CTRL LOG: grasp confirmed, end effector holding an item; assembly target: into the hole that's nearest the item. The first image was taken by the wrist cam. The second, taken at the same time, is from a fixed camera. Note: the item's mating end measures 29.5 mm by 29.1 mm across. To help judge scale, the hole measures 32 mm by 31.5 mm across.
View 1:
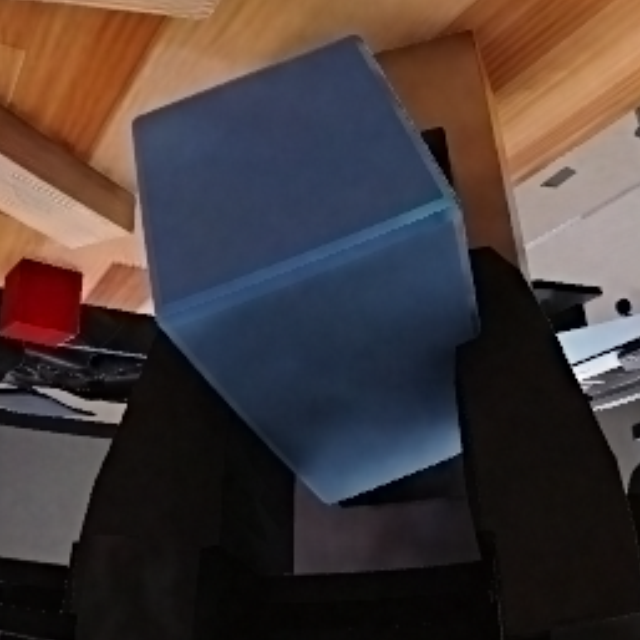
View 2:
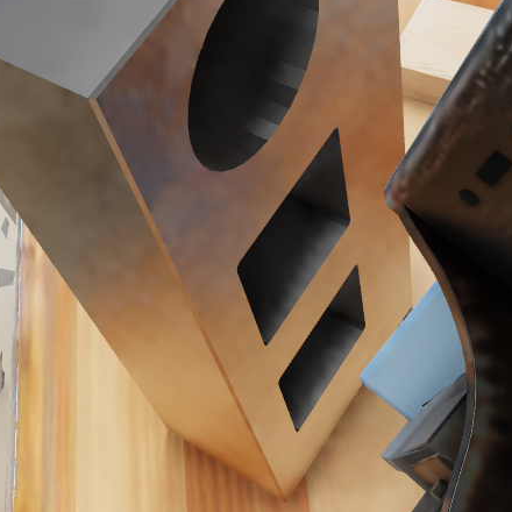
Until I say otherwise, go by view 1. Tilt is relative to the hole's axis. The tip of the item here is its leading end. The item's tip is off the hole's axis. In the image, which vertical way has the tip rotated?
Down
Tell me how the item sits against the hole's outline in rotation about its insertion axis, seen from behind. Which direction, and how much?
Counterclockwise, 18 degrees
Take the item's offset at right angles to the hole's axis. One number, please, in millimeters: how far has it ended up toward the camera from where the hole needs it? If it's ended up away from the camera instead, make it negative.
+1.0 mm
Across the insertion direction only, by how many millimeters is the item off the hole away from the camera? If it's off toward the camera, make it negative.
-1.0 mm
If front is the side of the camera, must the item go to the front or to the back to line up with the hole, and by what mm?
To the back, 1.0 mm.
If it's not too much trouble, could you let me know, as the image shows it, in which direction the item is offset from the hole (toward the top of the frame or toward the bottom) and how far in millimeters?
Toward the top of the frame, 1.9 mm
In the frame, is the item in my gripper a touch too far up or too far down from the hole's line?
up
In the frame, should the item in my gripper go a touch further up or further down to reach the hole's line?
down
